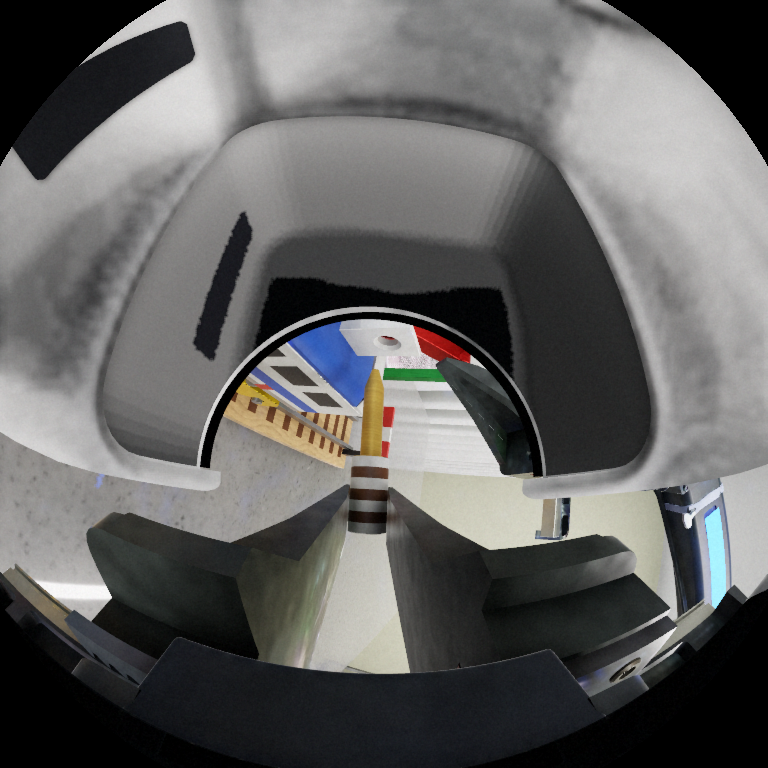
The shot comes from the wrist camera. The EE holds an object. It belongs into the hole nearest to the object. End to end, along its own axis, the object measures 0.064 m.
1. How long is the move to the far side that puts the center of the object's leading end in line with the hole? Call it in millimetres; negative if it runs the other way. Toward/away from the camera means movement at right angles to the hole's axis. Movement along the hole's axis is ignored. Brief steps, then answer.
Leading end at [375, 370], hole at [387, 343]
Gap along the axis ≈ 10.5 mm
Pushed straight in, it lands at [380, 348]
Its miss has a component of 6.6 px to the far side
Scale that way ≈ 1.15 px/mm
Offset = 6.6 / 1.15 = 5.7 mm
Final answer: -5.7
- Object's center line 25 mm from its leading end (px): [372, 430]
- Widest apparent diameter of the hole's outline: 25 px
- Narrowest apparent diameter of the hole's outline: 12 px
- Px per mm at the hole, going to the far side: 1.2
